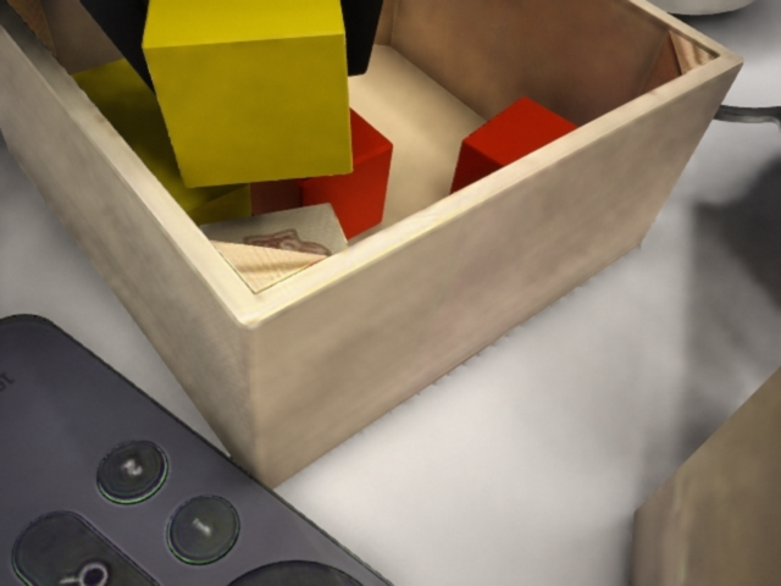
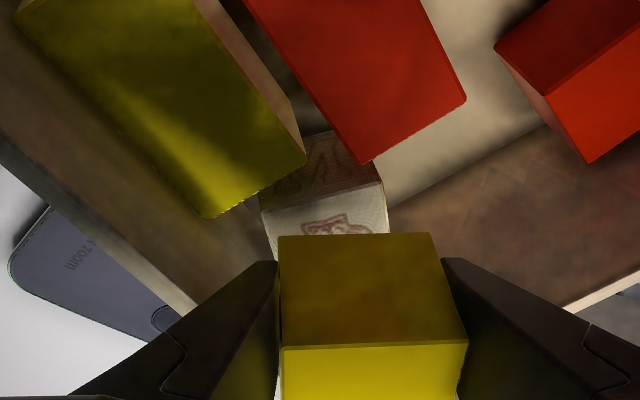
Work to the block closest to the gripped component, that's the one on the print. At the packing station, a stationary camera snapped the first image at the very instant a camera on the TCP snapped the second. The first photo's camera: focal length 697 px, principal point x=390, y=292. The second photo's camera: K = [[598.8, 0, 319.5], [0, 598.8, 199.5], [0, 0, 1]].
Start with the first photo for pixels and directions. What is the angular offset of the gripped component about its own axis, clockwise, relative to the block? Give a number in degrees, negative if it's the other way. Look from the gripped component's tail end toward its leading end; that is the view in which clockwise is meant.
12
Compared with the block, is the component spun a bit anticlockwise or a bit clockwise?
clockwise
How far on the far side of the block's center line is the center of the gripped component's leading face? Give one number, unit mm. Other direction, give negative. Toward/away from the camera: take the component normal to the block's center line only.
9.9
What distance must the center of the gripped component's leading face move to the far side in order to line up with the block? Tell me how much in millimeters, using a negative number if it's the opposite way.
-9.9
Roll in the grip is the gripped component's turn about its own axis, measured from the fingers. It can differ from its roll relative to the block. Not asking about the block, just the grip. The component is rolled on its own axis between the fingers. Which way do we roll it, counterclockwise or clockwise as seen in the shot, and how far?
Counterclockwise, 2°
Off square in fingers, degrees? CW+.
+2°
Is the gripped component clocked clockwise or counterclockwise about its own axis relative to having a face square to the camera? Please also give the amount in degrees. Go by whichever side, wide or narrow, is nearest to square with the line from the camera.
clockwise, 5°
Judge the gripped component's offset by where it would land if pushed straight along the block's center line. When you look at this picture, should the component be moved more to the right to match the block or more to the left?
right
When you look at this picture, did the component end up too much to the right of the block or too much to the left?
left
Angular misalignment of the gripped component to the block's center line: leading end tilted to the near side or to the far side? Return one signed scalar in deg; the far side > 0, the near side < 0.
-1
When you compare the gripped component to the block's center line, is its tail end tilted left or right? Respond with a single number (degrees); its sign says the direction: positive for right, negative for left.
-6
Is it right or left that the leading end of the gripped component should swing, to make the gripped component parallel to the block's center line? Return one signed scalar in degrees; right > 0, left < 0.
-6
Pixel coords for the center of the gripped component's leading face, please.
x=268, y=130
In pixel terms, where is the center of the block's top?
x=282, y=260
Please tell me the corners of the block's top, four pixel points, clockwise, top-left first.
x=196, y=222, x=330, y=199, x=373, y=299, x=224, y=332
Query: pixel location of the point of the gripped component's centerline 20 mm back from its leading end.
x=251, y=30
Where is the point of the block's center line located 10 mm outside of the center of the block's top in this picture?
x=281, y=226
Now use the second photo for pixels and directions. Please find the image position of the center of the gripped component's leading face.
x=350, y=288
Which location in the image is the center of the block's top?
x=332, y=242
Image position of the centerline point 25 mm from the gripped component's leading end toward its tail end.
x=367, y=392
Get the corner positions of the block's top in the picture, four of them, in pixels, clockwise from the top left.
x=259, y=213, x=383, y=180, x=396, y=268, x=286, y=297
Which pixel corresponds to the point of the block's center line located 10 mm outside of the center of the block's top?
x=340, y=270
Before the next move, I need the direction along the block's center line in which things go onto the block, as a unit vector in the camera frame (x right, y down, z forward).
[-0.18, -0.60, 0.78]
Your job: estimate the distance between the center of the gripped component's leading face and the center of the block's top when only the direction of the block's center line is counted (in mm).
25.5 mm
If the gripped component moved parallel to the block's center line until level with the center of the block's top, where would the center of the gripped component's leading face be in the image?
x=325, y=211
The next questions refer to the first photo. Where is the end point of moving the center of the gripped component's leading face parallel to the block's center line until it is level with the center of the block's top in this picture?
x=271, y=225
